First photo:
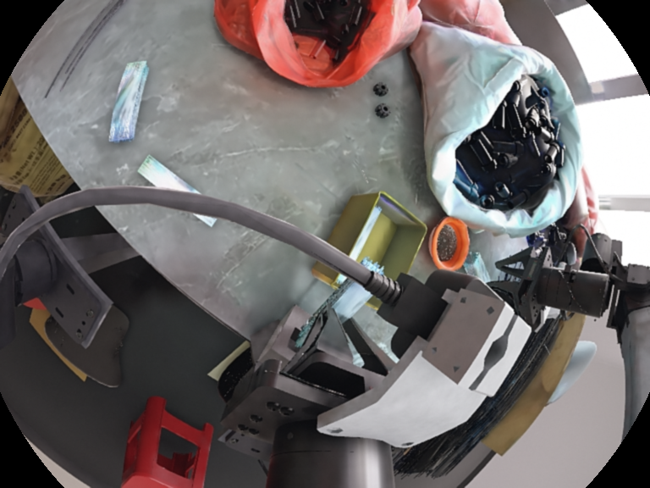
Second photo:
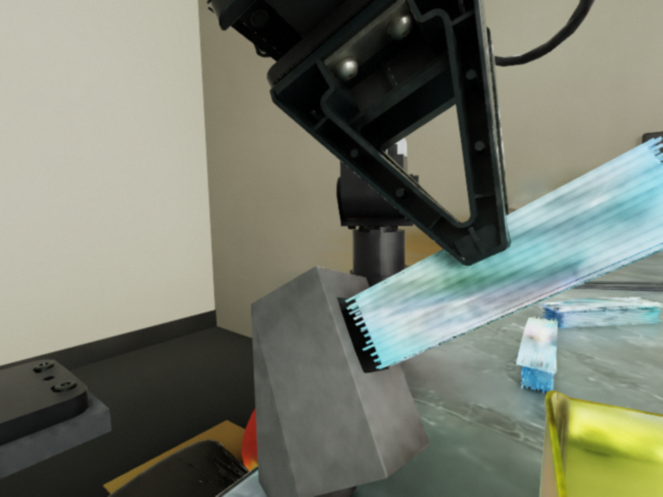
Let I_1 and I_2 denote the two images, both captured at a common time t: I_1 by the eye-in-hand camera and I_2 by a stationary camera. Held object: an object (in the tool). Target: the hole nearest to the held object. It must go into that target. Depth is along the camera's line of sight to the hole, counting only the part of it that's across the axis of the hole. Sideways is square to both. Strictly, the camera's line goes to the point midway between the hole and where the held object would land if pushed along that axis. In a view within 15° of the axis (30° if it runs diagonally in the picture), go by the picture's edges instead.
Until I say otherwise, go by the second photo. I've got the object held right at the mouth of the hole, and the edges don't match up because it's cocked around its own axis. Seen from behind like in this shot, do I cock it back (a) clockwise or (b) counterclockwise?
a
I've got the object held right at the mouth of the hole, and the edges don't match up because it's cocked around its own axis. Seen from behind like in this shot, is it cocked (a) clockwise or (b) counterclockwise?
b
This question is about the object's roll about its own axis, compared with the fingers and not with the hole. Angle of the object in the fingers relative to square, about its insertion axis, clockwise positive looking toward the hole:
+8.0°
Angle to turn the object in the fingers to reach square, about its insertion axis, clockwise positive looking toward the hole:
-8.0°
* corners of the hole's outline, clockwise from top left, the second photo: (336, 297), (363, 300), (389, 368), (363, 374)
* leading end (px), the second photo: (367, 334)
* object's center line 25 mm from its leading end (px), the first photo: (319, 326)
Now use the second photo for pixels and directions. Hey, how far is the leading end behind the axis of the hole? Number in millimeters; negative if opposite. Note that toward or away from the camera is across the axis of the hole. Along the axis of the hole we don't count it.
-3.2
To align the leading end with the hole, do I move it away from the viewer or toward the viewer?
away
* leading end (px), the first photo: (304, 341)
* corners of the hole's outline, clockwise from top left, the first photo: (295, 326), (312, 338), (305, 359), (285, 346)
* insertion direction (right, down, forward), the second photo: [-0.78, 0.47, 0.42]
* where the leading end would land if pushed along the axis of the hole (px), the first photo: (303, 343)
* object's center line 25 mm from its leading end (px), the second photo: (429, 305)
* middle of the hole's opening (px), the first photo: (300, 342)
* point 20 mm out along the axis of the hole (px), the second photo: (410, 312)
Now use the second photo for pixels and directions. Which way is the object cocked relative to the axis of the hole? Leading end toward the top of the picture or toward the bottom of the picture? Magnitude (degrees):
0.9° down
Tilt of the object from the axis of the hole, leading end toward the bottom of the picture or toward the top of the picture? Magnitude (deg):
0.9° down
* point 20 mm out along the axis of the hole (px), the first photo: (311, 330)
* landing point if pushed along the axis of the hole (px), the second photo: (360, 337)
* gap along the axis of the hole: 3.0 mm
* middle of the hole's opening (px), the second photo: (363, 333)
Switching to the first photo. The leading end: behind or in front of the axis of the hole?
behind
